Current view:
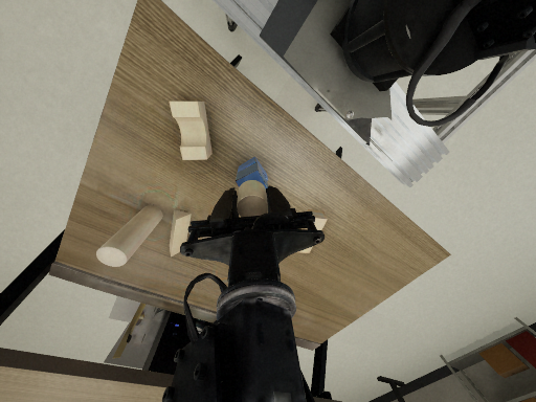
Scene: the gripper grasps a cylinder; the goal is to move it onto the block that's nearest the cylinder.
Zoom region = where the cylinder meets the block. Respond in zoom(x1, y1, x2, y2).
zoom(190, 120, 300, 230)
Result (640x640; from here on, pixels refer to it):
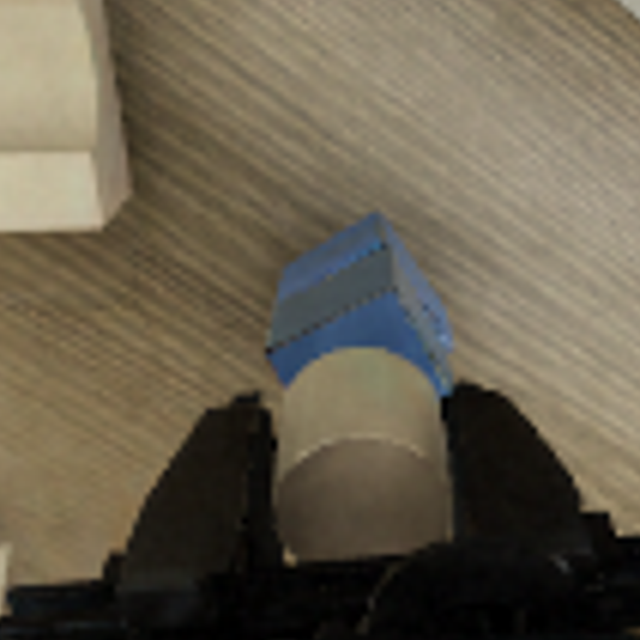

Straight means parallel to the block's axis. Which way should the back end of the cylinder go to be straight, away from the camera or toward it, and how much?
Toward the camera, 5.7 degrees.

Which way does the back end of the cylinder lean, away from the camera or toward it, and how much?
Away from the camera, 5.7 degrees.
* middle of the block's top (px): [362, 383]
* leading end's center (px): [361, 418]
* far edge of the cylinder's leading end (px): [363, 485]
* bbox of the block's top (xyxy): [257, 283, 463, 474]
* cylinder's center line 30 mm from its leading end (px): [364, 514]
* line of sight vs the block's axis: 22.6°

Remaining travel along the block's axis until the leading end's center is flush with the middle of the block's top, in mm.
Hard to tell from this far: about 7 to 29 mm. A closer look would help.
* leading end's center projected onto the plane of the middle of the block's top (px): [361, 385]
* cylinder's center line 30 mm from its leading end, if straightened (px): [363, 498]
